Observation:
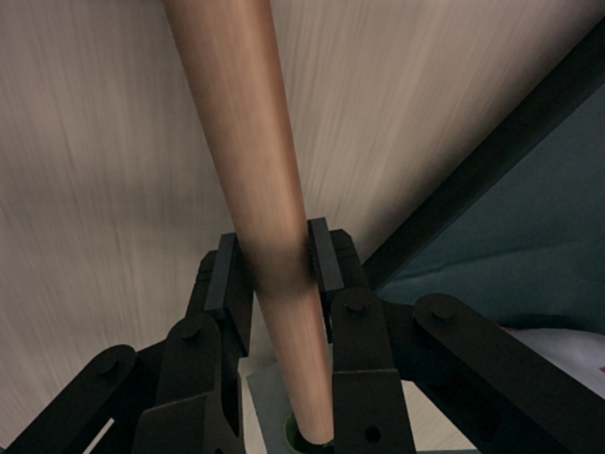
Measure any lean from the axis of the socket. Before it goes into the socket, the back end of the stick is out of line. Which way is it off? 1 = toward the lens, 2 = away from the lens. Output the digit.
2
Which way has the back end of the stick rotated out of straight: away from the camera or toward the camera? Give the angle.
Away from the camera, 3°
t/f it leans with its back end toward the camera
false
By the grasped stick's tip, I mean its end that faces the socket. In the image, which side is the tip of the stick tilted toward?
Left
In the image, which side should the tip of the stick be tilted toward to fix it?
Right
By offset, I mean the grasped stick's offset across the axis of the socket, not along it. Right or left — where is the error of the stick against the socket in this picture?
Right
